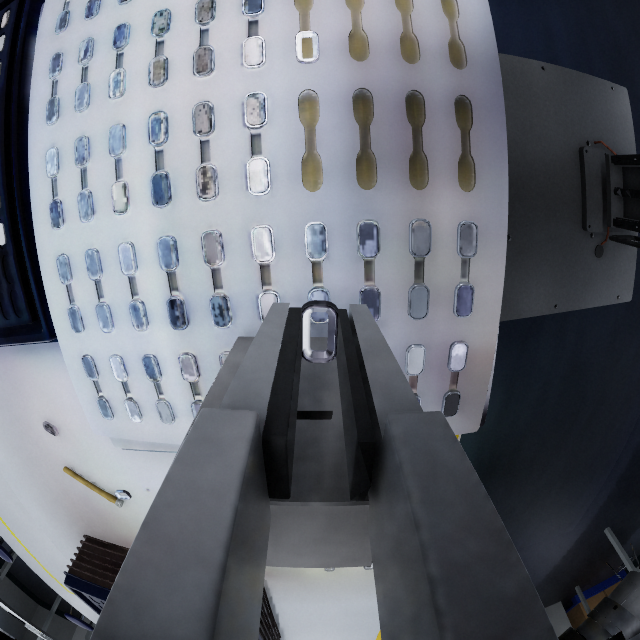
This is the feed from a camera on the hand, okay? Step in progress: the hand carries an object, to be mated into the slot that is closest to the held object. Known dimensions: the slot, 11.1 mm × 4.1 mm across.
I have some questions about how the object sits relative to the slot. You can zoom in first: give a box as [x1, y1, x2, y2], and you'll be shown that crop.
[250, 280, 430, 460]
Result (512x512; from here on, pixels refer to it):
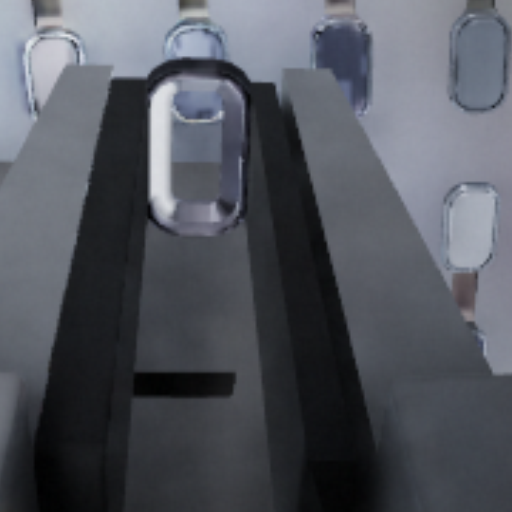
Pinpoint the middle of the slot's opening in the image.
(177, 384)
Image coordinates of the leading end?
(194, 234)
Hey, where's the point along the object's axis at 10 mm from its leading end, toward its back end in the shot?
(196, 128)
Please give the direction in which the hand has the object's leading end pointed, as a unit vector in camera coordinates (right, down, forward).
[-0.02, 0.92, 0.38]
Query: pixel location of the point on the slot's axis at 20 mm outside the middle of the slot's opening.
(176, 196)
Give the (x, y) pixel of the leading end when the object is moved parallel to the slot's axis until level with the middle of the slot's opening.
(194, 384)
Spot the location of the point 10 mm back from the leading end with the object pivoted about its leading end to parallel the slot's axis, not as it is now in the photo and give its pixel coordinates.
(194, 127)
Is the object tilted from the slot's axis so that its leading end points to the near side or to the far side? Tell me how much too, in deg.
Far side, 2°
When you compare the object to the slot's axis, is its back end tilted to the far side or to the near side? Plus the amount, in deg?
Near side, 2°
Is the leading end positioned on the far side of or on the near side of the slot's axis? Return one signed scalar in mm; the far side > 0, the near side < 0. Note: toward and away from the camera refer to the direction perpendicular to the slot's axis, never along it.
0
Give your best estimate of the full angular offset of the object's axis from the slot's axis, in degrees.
2°
